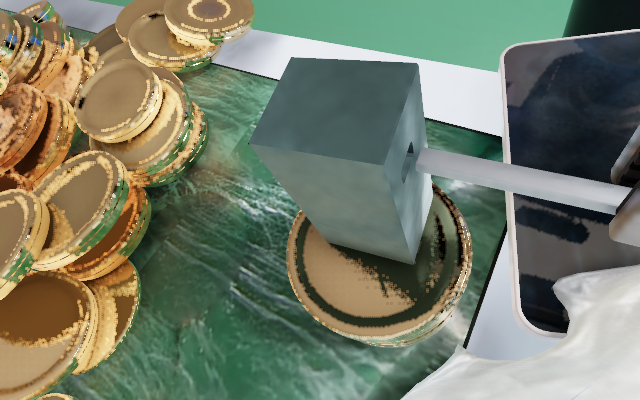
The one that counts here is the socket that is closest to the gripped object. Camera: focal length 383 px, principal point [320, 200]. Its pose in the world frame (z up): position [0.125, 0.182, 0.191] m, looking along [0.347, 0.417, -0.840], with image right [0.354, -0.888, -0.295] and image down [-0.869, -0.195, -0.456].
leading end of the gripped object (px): [418, 158]
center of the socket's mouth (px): [407, 162]
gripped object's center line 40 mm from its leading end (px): [580, 192]
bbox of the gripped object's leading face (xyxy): [414, 146, 421, 170]
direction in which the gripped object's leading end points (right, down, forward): [-0.90, -0.25, 0.37]
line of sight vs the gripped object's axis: 81 degrees
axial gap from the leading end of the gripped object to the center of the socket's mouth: 1.8 mm
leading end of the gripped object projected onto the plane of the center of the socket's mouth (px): [412, 157]

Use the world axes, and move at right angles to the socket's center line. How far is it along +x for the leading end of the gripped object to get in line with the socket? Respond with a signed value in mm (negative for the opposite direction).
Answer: -3.5

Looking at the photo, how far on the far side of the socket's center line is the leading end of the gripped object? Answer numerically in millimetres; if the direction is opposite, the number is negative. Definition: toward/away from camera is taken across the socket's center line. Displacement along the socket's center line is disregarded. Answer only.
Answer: 4.3

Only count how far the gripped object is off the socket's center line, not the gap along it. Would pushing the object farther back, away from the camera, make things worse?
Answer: Yes

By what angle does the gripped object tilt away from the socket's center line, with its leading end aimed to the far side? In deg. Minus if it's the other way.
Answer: -3

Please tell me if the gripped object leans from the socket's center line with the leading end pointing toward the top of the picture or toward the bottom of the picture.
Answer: up

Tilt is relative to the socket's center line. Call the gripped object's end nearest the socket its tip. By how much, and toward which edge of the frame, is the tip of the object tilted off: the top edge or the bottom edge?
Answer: 3° toward the top edge

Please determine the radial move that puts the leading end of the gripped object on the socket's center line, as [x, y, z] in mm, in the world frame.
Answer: [-3.5, 0.0, 2.9]

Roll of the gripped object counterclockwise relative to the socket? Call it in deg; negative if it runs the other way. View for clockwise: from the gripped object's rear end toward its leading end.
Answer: -12

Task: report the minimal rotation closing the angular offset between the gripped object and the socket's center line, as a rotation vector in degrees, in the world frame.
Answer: [-4, 0, 1]
